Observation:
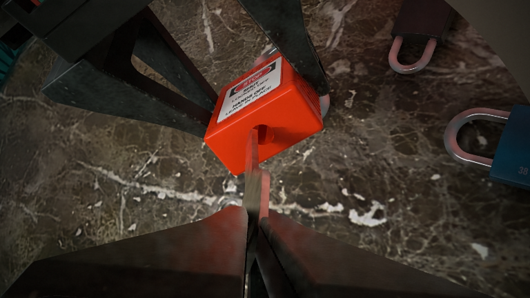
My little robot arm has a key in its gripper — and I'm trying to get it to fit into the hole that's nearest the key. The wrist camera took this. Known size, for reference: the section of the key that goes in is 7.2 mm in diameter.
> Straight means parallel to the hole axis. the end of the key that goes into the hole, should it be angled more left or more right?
right

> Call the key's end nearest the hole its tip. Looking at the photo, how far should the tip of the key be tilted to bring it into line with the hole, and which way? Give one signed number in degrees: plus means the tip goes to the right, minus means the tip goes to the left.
5°

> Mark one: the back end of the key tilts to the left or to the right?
right

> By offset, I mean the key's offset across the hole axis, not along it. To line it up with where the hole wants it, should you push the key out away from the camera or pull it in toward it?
Push out

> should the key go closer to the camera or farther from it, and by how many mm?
farther from the camera, 1.7 mm

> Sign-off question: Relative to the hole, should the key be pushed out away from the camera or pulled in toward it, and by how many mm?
Out away from the camera, 1.7 mm

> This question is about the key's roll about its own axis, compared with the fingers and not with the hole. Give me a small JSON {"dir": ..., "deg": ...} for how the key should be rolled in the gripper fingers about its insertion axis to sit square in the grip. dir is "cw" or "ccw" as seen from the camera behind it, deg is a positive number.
{"dir": "ccw", "deg": 10}

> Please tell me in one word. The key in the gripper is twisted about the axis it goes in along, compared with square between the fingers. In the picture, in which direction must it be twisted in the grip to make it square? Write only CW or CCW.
CCW

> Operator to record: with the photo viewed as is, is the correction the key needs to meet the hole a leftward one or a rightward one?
Rightward

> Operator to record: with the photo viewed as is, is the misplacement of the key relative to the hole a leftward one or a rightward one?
Leftward

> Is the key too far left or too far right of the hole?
left
